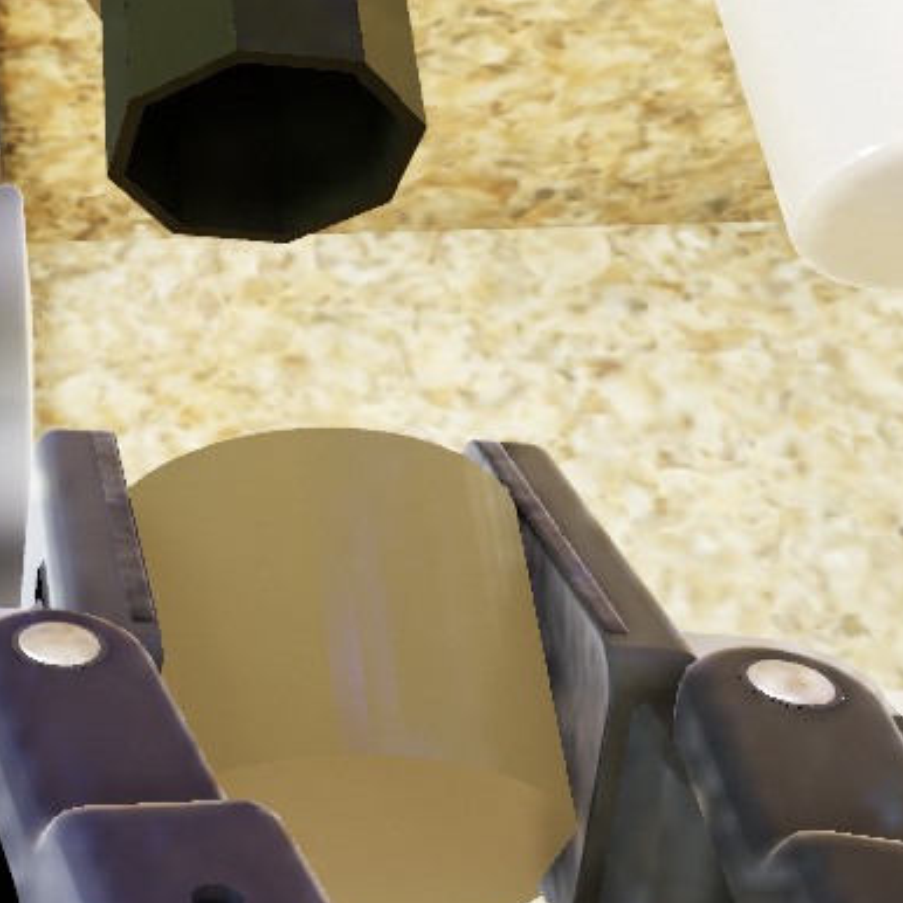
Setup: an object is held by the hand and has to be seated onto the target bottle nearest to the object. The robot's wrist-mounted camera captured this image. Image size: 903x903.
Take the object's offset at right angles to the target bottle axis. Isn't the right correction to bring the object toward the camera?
Yes
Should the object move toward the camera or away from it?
toward
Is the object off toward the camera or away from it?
away
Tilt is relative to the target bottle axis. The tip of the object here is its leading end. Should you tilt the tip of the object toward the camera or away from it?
toward
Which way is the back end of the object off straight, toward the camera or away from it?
Toward the camera, by 4°.
